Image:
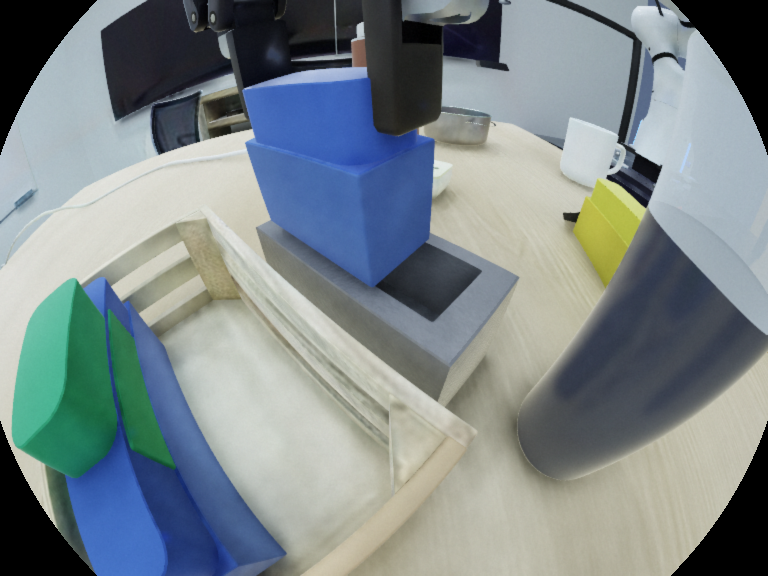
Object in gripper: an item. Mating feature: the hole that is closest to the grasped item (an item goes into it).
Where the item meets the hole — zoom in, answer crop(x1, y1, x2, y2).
crop(110, 10, 480, 380)
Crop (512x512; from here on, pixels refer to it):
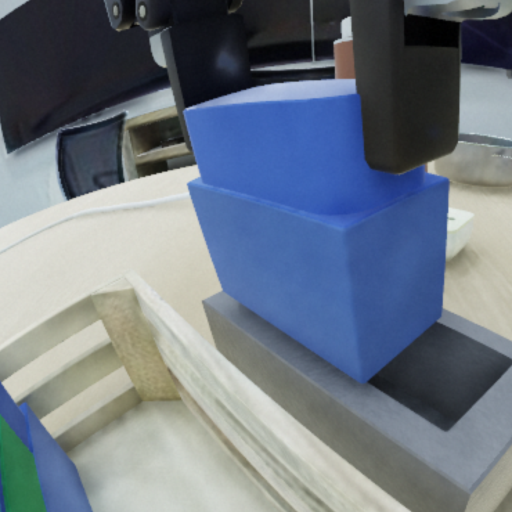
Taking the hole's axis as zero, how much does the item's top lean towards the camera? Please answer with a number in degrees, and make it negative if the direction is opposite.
6
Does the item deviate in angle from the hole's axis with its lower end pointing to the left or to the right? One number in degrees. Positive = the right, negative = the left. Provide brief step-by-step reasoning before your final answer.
Lower end at [320, 299]
50 mm back along its center line: [289, 123]
If it were straight, that would be at [303, 119]
The difference has a component of 12.1 px to the left
At about 4.46 px/mm, that's 12.1 / 4.46 = 2.7 mm
Its top leans asin(2.7 / 50) = 3° that way, so its lower end points to the right
Answer: 3
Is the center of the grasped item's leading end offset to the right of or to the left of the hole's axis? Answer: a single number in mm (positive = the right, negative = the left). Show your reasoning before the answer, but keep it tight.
Lower end at [320, 299], hole at [384, 337]
Gap along the axis ≈ 6.1 mm
Pushed straight in, it lands at [322, 317]
Its miss has a component of 61.3 px to the left
Scale that way ≈ 3.56 px/mm
Offset = 61.3 / 3.56 = 17.2 mm
Answer: -17.2
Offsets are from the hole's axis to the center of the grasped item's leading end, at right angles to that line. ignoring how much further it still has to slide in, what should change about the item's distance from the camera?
make it closer
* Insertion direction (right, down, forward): [0.01, 0.73, 0.69]
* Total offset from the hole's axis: 21.0 mm
